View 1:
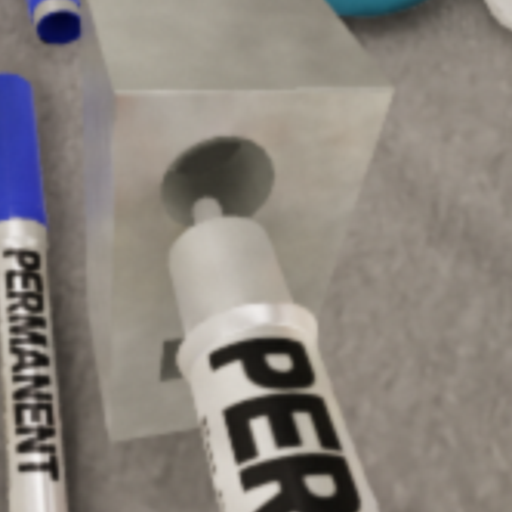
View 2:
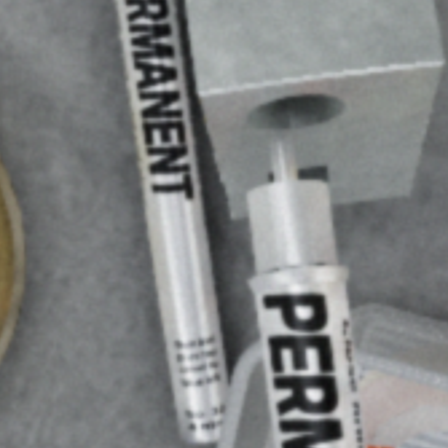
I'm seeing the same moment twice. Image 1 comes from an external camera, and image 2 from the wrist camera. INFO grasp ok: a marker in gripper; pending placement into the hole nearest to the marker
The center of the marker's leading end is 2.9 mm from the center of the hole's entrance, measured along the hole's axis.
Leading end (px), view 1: [203, 202]
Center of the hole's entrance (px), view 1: [218, 186]
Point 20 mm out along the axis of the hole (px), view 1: [266, 307]
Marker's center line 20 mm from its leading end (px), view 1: [245, 339]
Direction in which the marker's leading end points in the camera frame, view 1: [-0.25, -0.76, 0.60]
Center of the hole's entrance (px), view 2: [295, 112]
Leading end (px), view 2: [280, 133]
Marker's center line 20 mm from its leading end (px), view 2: [297, 268]
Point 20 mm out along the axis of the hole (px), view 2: [315, 244]
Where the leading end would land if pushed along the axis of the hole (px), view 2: [277, 114]
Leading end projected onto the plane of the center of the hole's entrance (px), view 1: [198, 186]

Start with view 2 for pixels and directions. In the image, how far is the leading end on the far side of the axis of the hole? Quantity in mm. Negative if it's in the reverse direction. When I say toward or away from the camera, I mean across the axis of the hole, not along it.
0

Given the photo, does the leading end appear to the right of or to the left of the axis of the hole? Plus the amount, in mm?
3 mm left

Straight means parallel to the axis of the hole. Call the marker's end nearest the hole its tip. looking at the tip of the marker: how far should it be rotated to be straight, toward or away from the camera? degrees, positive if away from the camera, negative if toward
+4°

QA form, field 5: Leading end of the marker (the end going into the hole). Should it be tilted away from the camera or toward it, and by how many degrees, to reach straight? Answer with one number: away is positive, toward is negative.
4°

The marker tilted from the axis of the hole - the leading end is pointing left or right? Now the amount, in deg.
1° right

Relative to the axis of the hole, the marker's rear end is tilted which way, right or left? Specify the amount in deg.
1° left

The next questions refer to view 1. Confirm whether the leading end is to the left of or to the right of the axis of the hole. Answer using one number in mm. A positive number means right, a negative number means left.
-2

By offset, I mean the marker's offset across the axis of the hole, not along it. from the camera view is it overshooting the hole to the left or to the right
to the left
